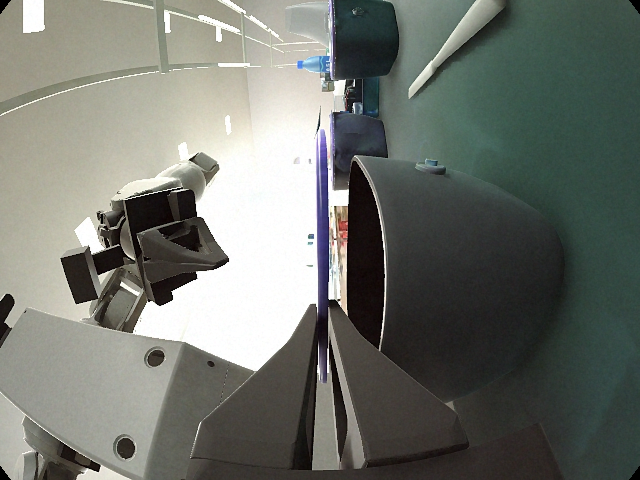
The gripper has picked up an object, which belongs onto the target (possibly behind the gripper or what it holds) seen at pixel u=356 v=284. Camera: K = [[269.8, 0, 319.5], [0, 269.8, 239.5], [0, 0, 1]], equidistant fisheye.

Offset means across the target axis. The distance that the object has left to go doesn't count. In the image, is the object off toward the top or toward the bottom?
Top
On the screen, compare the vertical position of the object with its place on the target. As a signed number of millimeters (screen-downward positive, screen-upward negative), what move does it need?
+22 mm
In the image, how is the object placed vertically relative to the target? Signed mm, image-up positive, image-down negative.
+22 mm
